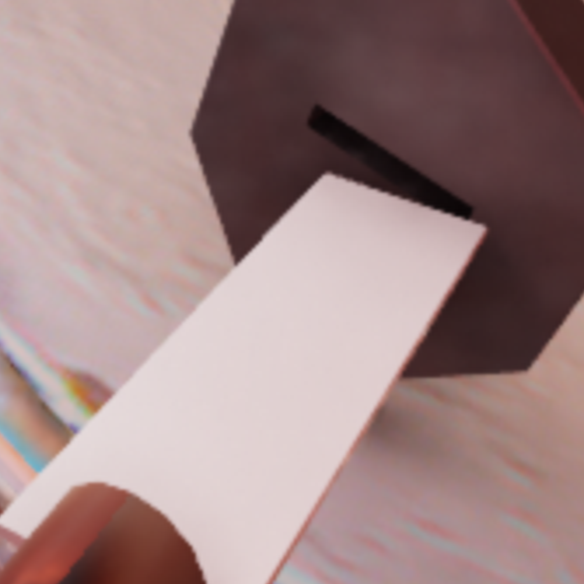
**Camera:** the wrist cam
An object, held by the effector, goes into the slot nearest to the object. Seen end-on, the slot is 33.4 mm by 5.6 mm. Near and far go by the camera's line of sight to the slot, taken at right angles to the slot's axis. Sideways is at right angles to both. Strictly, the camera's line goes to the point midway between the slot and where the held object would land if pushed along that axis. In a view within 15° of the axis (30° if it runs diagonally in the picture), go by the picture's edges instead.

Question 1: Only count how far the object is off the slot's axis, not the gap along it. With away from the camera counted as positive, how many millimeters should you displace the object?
-1 mm
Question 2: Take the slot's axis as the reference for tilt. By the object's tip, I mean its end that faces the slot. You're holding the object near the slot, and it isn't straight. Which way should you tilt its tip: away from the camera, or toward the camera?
toward
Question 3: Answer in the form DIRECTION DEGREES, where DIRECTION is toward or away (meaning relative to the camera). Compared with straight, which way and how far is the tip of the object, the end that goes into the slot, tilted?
away 7
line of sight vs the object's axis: 35 degrees
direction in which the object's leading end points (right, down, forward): [0.49, -0.36, 0.79]
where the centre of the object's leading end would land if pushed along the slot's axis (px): (410, 195)
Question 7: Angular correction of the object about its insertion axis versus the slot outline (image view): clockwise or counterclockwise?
clockwise
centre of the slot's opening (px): (387, 165)
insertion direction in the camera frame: [0.58, -0.41, 0.70]
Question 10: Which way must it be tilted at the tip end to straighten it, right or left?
right
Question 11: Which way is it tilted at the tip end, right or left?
left
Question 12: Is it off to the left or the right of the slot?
right
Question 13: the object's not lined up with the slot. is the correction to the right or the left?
to the left
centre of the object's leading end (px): (402, 203)
